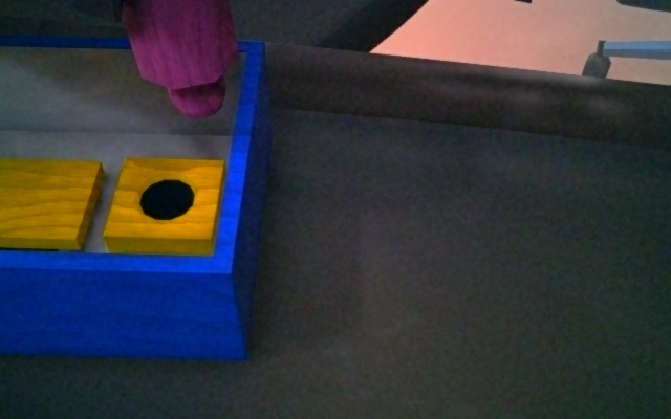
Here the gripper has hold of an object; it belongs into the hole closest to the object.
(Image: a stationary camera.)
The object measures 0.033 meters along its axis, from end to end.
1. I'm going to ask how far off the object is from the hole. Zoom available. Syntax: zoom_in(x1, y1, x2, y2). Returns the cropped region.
zoom_in(70, 0, 380, 310)
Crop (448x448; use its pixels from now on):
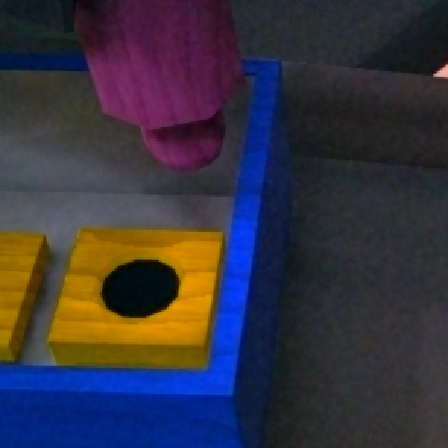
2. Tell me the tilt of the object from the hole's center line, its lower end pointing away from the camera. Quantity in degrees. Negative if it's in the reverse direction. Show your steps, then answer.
Lower end at (190, 152)
20 mm back along its center line: (155, 18)
If it were straight, that would be at (167, 21)
The difference has a component of 4.9 px further from the camera
At about 5.2 px/mm, that's 4.9 / 5.2 = 0.9 mm
Its top leans asin(0.9 / 20) = 3° that way, so its lower end points nearer to the camera
So: -3
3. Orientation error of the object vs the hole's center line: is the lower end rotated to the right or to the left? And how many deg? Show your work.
Lower end at (190, 152)
20 mm back along its center line: (155, 18)
If it were straight, that would be at (167, 21)
The difference has a component of 10.8 px to the left
At about 8.88 px/mm, that's 10.8 / 8.88 = 1.2 mm
Its top leans asin(1.2 / 20) = 3° that way, so its lower end points to the right
So: 3° right
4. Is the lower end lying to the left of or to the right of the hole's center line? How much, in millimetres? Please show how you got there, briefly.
Lower end at (190, 152), hole at (139, 283)
Gap along the axis ≈ 24.4 mm
Pushed straight in, it lands at (212, 277)
Its miss has a component of 72.4 px to the right
Scale that way ≈ 7.0 px/mm
Offset = 72.4 / 7.0 = 10.3 mm
So: 10.3 mm right
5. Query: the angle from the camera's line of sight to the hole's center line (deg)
42
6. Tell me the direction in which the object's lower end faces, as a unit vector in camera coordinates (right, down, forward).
[0.06, 0.66, 0.75]
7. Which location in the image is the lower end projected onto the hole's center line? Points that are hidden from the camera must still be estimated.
(107, 158)
